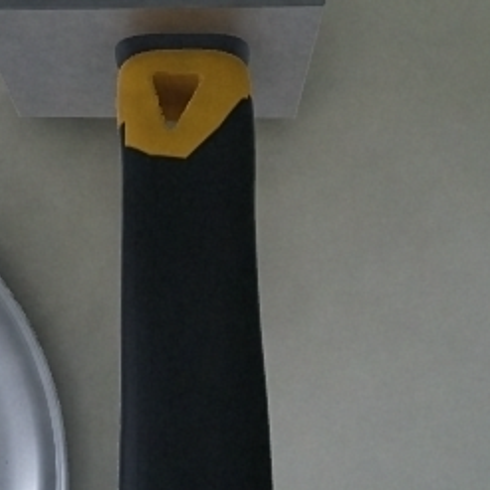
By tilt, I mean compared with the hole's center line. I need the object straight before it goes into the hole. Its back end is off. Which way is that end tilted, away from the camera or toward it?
Toward the camera.
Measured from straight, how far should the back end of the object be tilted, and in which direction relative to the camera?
5°, away from the camera
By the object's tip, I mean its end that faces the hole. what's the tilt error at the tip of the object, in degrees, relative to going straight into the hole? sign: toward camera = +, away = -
-5°
